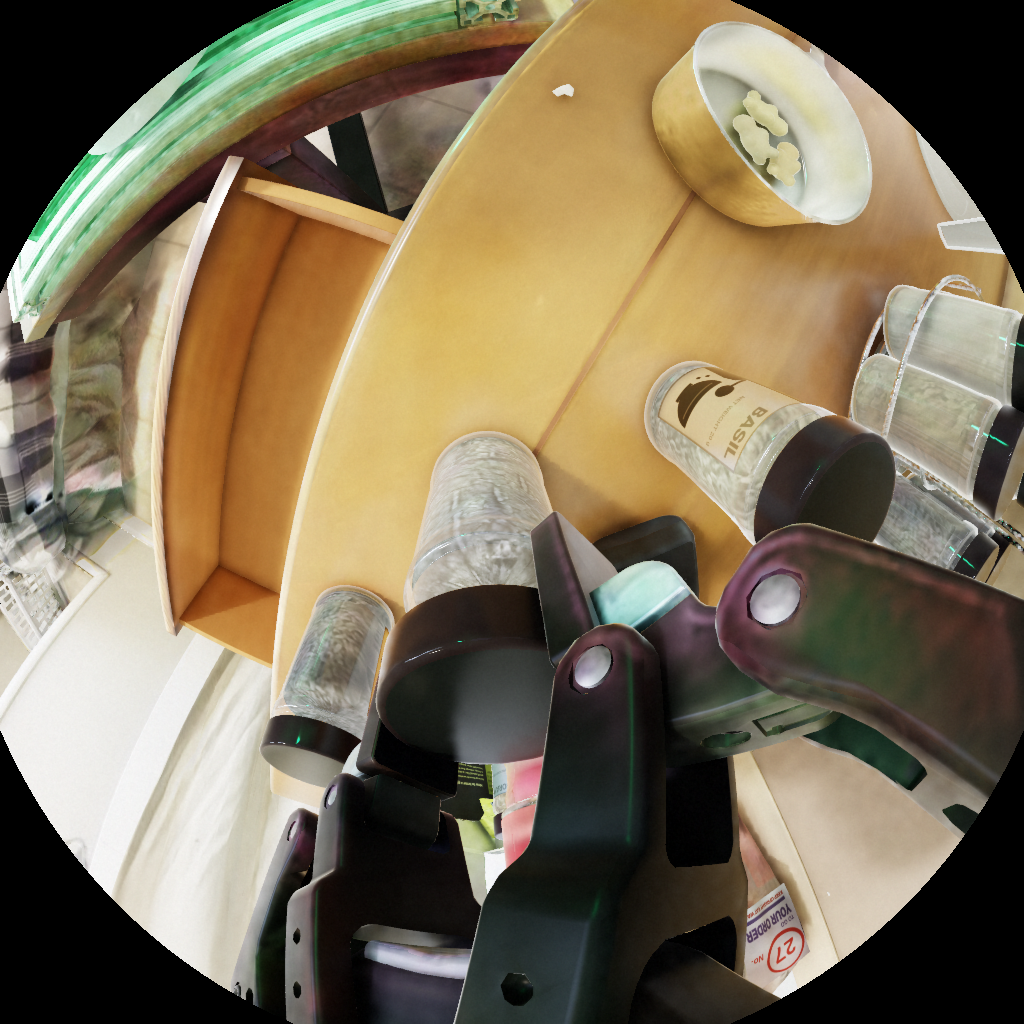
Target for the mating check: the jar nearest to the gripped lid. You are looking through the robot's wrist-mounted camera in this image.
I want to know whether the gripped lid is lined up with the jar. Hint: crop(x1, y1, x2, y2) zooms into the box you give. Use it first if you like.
crop(280, 470, 640, 830)
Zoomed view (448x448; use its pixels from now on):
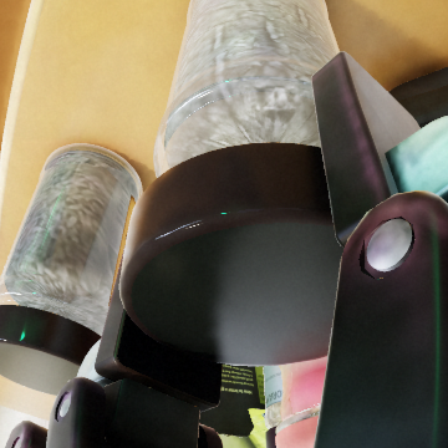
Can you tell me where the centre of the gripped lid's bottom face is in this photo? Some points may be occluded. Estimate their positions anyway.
[266, 244]
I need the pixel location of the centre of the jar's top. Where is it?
[264, 174]
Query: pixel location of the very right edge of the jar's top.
[374, 166]
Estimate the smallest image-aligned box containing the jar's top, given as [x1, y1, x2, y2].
[152, 81, 373, 241]
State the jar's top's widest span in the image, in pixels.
221 px
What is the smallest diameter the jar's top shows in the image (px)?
159 px
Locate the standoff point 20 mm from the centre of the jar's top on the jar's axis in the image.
[269, 256]
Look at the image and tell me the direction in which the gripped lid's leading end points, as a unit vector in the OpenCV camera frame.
[-0.09, -0.48, 0.87]
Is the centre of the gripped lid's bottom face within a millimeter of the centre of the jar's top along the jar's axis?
no
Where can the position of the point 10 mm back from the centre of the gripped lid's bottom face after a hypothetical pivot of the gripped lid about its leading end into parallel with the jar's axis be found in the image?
[269, 294]
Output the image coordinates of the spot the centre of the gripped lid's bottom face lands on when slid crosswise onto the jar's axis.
[269, 251]
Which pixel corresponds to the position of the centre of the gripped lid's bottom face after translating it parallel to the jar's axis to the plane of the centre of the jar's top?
[262, 166]
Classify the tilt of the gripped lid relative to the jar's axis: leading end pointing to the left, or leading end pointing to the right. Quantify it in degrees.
left, 1 deg
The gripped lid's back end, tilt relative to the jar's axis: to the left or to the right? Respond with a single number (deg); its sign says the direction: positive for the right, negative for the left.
1
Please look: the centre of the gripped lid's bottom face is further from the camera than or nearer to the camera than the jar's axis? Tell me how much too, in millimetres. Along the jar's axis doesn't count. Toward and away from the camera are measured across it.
nearer, 2 mm
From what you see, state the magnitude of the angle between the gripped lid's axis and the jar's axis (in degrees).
1 deg
